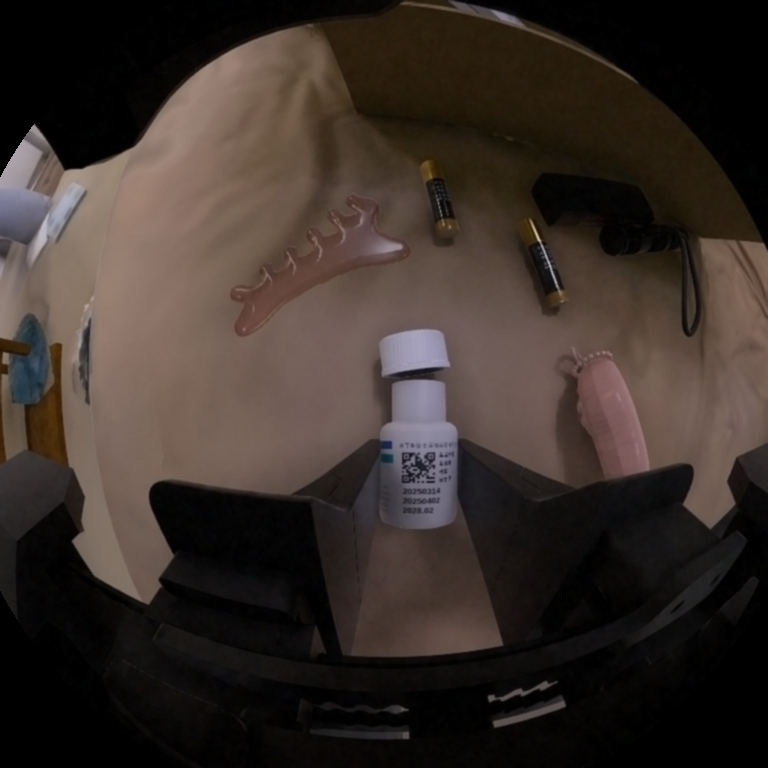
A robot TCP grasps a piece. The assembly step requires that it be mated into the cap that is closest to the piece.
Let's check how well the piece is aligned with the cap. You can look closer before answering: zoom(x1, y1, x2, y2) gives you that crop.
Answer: zoom(320, 350, 530, 560)
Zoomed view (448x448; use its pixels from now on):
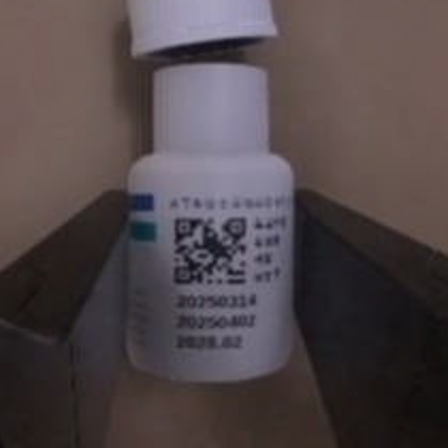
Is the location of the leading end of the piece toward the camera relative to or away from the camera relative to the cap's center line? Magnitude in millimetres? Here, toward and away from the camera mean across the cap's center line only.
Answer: Hard to tell from this view: probably between 7 mm toward and 9 mm away. A closer look or another angle would help.
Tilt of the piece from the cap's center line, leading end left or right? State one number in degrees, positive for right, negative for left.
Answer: +7
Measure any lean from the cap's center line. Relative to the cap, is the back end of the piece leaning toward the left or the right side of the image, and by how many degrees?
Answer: Toward the left side, 7 degrees
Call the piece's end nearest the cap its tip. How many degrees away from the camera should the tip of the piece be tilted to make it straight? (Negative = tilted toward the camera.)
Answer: -8°
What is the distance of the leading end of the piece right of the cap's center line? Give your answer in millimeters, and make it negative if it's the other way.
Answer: 0
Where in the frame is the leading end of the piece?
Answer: (210, 74)
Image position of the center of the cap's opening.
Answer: (205, 48)
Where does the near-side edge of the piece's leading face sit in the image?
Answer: (209, 63)
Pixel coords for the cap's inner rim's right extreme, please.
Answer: (267, 39)
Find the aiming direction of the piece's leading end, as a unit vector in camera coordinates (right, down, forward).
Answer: [0.01, -0.98, 0.19]
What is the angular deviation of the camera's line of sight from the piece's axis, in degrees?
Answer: 79°
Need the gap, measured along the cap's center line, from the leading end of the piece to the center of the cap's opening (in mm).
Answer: 5 mm
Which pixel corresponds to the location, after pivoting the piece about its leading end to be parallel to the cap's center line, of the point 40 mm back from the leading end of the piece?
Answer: (239, 305)
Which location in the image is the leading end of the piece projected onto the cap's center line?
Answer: (209, 75)
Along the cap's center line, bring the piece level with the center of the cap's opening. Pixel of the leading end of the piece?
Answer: (206, 47)
